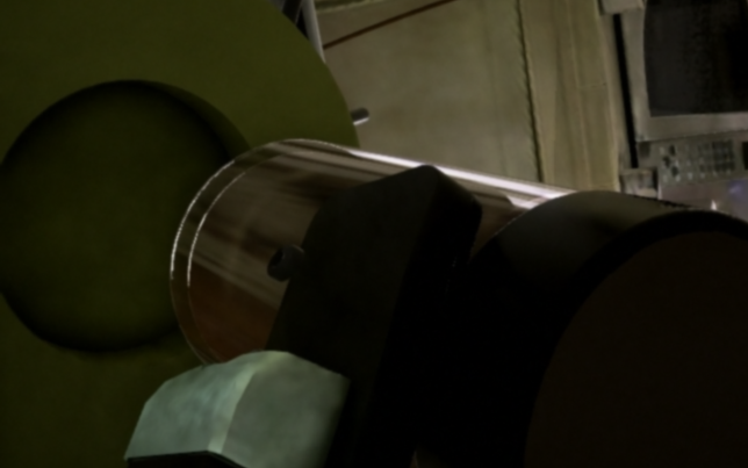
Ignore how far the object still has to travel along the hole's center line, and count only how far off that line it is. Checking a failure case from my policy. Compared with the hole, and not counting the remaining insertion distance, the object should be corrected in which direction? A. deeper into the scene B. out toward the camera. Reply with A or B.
B
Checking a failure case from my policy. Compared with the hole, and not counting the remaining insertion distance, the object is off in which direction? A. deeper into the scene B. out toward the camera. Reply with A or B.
A
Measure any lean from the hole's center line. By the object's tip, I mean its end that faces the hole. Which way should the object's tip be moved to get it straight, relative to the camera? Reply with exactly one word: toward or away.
toward
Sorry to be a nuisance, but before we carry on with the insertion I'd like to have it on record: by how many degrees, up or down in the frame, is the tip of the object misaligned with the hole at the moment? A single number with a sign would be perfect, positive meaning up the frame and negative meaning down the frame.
+3°
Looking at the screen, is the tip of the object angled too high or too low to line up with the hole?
Too high
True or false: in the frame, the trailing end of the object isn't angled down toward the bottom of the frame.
False
